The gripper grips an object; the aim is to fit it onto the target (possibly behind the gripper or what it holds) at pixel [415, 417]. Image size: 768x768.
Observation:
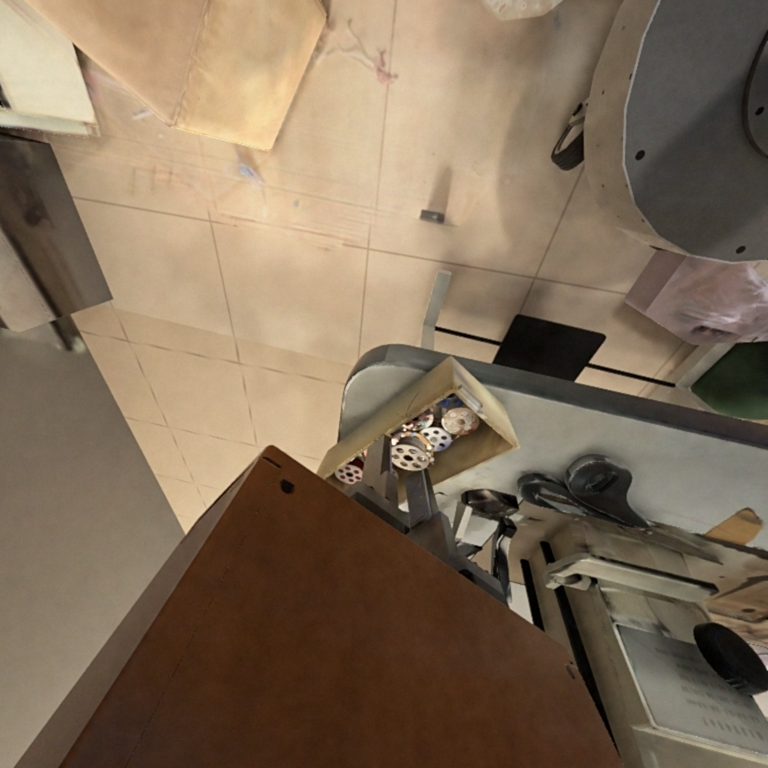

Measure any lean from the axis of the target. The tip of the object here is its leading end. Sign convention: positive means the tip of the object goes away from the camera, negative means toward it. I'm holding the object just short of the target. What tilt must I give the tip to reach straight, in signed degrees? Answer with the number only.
6
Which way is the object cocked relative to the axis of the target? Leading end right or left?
right
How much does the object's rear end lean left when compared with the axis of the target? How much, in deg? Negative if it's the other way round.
6
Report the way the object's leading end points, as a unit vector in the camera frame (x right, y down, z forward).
[0.27, -0.64, 0.72]
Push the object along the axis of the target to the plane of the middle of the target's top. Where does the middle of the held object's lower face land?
[414, 415]
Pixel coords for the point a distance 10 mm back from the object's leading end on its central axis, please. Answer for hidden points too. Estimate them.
[408, 456]
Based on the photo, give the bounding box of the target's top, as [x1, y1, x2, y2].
[397, 403, 433, 430]
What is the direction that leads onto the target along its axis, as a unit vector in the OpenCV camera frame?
[0.16, -0.57, 0.80]
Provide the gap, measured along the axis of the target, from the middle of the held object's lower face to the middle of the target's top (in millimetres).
27.8 mm
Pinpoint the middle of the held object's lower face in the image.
[411, 443]
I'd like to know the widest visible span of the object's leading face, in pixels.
41 px
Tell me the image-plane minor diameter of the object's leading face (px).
25 px
